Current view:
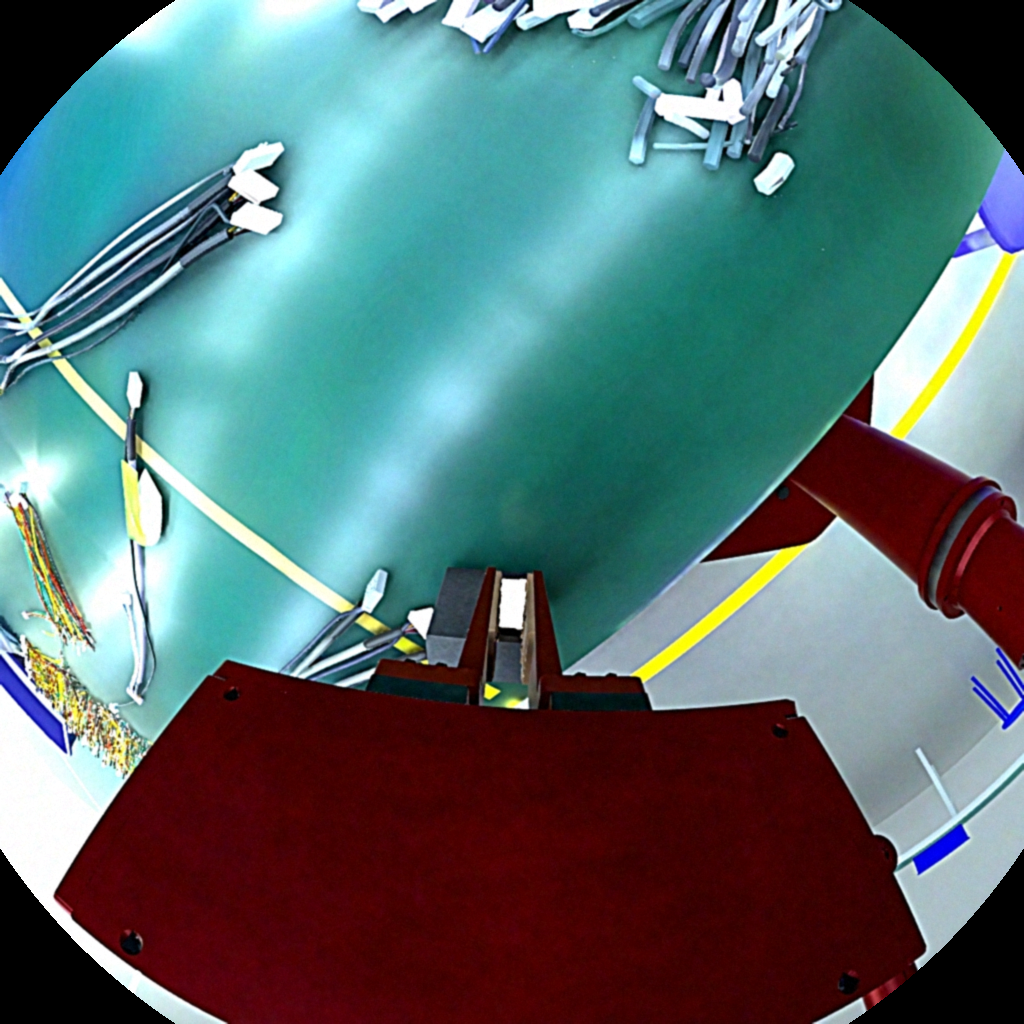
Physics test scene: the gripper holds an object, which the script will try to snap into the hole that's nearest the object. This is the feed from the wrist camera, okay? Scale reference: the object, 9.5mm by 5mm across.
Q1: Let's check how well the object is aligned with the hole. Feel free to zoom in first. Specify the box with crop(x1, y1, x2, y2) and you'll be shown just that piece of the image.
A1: crop(450, 560, 550, 660)
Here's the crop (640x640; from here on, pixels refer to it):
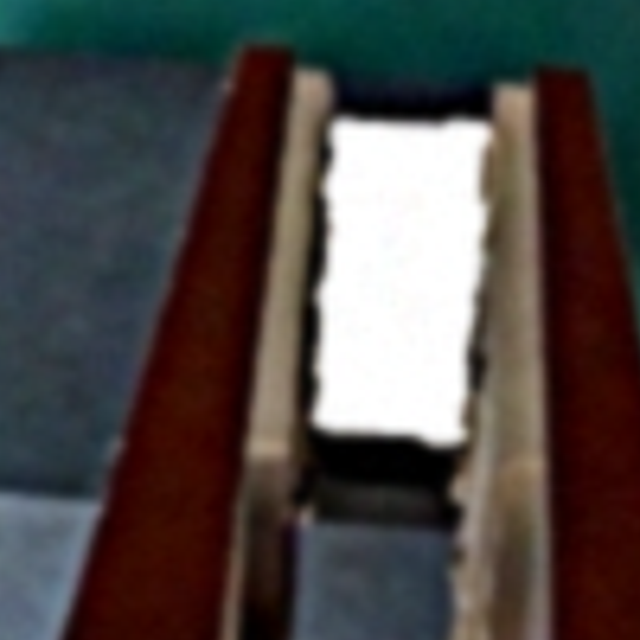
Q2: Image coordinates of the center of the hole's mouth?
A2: (417, 447)
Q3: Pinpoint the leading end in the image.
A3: (386, 415)
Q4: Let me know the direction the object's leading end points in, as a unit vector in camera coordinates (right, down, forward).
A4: [-0.07, 0.93, 0.36]
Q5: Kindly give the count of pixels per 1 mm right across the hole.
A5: 16.0
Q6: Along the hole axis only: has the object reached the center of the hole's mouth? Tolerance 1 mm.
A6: Yes
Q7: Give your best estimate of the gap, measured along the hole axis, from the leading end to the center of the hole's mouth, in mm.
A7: 0.7 mm
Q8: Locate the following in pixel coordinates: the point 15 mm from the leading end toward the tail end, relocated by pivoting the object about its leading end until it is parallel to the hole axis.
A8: (400, 228)
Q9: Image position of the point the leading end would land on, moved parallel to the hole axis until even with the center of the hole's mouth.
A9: (385, 423)
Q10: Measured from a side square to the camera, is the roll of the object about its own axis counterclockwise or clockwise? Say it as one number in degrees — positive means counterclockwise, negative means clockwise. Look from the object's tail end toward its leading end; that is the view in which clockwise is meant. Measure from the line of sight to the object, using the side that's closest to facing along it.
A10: 2
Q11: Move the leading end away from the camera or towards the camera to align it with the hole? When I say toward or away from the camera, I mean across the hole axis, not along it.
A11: Towards
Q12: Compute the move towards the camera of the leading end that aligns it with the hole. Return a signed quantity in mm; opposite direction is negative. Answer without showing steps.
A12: 2.1
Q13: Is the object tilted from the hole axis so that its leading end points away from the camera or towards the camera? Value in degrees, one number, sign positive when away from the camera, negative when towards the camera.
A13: -4
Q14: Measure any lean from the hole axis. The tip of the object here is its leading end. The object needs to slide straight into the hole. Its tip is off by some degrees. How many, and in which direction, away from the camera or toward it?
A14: 4 degrees, toward the camera.
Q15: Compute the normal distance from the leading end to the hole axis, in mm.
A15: 2.9 mm
